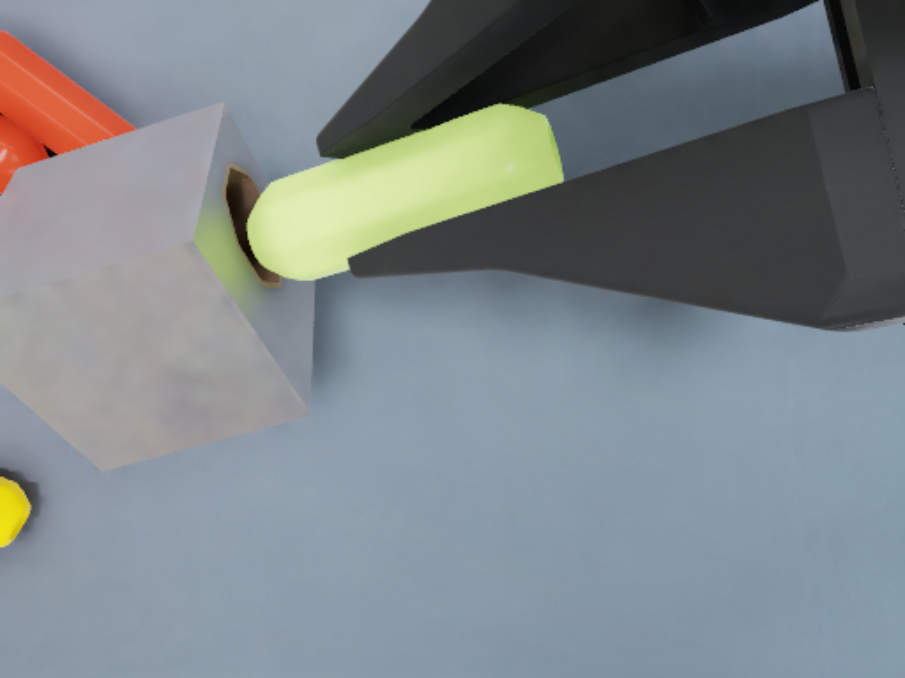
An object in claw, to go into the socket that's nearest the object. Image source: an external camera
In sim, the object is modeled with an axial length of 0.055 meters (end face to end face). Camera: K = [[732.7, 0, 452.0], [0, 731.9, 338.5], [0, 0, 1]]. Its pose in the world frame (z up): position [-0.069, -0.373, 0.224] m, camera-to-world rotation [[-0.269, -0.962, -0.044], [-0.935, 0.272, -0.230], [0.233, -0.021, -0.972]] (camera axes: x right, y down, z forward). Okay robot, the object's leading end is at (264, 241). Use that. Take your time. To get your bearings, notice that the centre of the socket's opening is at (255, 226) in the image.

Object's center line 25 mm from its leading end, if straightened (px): (394, 202)
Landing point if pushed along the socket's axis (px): (257, 243)
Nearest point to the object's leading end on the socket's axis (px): (262, 224)

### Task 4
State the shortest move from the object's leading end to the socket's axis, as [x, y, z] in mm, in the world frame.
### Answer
[3.3, -0.6, -1.6]

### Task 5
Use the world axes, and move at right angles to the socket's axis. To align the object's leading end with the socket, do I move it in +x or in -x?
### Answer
+x

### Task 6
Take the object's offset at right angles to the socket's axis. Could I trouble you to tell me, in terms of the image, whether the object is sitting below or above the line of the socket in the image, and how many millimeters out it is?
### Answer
Below, 3.0 mm

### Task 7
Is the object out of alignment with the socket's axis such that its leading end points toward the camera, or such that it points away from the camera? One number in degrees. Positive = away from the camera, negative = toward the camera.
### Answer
+10

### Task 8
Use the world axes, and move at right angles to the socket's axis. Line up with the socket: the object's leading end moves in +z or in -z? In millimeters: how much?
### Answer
1.6 mm -z

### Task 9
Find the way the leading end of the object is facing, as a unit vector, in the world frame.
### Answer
[0.01, 0.86, -0.51]

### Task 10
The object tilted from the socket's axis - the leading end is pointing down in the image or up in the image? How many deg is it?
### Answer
1° down
